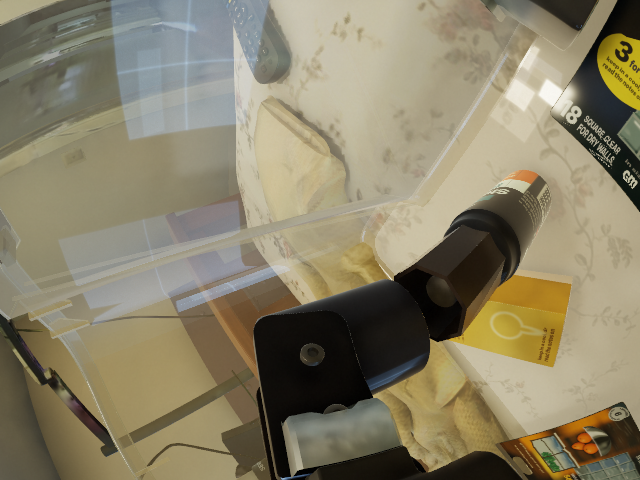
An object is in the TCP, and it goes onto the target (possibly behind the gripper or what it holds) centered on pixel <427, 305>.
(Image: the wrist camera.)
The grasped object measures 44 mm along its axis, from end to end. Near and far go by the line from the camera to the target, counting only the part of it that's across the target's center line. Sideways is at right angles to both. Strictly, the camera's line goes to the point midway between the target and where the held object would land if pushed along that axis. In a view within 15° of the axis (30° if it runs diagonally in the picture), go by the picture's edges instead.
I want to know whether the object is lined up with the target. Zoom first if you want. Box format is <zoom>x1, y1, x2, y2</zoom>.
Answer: <zoom>310, 250, 490, 430</zoom>
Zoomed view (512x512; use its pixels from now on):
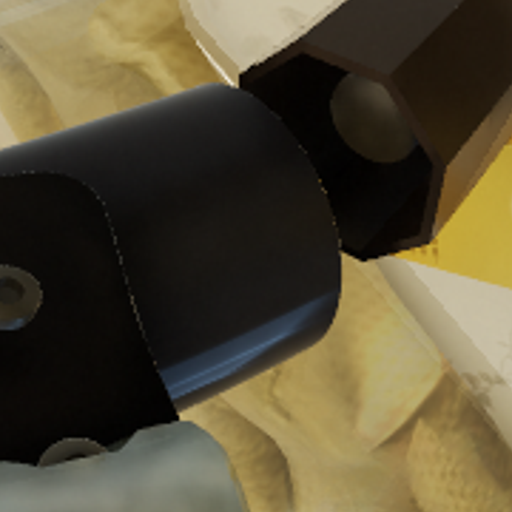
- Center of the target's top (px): [333, 158]
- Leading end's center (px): [245, 220]
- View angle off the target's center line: 49 degrees
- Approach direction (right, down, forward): [0.76, -0.39, 0.52]
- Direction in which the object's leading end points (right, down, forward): [0.91, -0.21, 0.37]
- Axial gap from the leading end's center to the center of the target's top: 5.1 mm
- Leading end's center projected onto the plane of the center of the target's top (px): [270, 198]
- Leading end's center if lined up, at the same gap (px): [307, 183]

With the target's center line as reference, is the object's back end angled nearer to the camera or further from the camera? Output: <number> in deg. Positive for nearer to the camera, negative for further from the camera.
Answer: -2

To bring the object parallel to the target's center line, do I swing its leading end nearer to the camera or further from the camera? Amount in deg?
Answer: 2 degrees further

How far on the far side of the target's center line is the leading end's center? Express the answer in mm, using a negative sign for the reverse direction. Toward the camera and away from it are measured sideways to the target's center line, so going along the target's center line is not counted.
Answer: 13.5

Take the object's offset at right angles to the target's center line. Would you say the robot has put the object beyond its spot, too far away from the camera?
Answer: Yes
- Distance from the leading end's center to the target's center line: 13.6 mm
